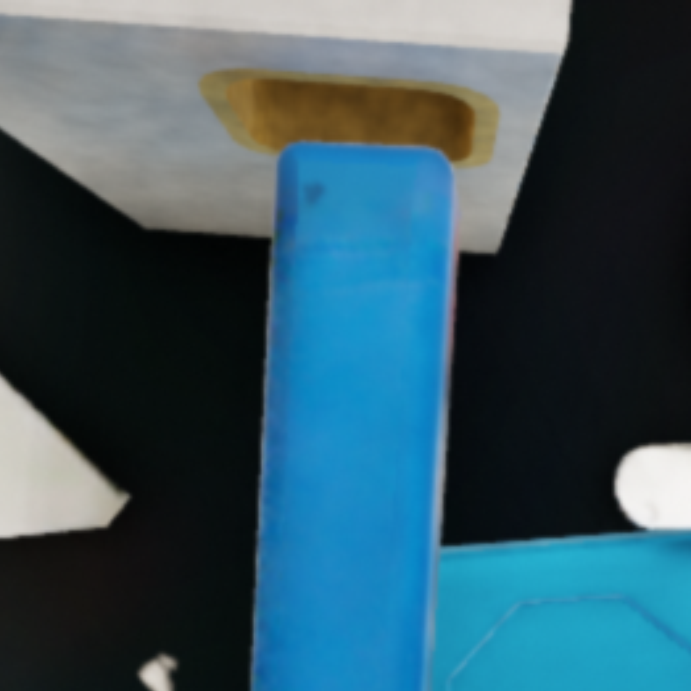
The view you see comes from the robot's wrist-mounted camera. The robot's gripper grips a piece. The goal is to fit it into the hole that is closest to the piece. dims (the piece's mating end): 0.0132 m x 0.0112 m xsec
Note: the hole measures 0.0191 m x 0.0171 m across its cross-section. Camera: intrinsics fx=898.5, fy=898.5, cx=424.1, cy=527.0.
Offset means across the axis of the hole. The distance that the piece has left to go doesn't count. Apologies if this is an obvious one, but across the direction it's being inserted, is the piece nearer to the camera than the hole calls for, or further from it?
nearer

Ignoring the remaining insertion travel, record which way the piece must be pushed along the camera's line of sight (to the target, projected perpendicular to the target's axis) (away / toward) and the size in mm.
Away, 5 mm

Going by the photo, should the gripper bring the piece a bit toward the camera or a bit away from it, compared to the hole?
A bit away from the camera, 5 mm.

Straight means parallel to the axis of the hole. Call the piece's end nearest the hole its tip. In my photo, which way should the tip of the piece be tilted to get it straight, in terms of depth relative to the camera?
Toward the camera

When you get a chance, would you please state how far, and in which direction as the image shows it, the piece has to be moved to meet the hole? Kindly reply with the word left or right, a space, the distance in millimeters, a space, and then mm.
left 1 mm

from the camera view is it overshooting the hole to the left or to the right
to the right

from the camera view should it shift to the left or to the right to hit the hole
to the left

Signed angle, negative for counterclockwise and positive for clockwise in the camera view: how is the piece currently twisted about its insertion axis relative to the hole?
-6°

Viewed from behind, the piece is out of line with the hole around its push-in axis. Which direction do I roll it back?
Clockwise
